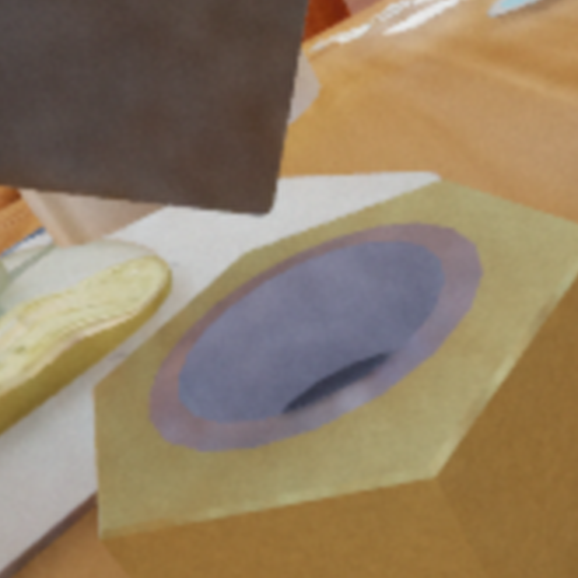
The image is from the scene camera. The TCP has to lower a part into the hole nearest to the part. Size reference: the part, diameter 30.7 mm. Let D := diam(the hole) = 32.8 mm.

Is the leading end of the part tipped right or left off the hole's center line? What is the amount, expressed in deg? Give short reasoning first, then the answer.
Leading end at (185, 161)
10 mm back along its center line: (132, 73)
If it were straight, that would be at (134, 71)
The difference has a component of 2.3 px left
At about 10.26 px/mm, that's 2.3 / 10.26 = 0.2 mm
Its rear end leans asin(0.2 / 10) = 1° that way, so its leading end points right
Answer: right, 1 degree
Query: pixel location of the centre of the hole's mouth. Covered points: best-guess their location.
(303, 321)
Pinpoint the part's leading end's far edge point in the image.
(177, 142)
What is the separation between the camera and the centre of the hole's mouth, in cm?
8.3 cm
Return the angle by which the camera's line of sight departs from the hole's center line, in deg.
64 degrees
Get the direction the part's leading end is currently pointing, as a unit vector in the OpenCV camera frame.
[0.49, 0.80, 0.35]
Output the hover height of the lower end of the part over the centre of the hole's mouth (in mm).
22.5 mm
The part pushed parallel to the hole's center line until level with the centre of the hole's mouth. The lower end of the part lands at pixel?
(282, 333)
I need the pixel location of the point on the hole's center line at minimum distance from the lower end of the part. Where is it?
(207, 148)
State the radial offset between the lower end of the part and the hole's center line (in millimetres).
2.7 mm
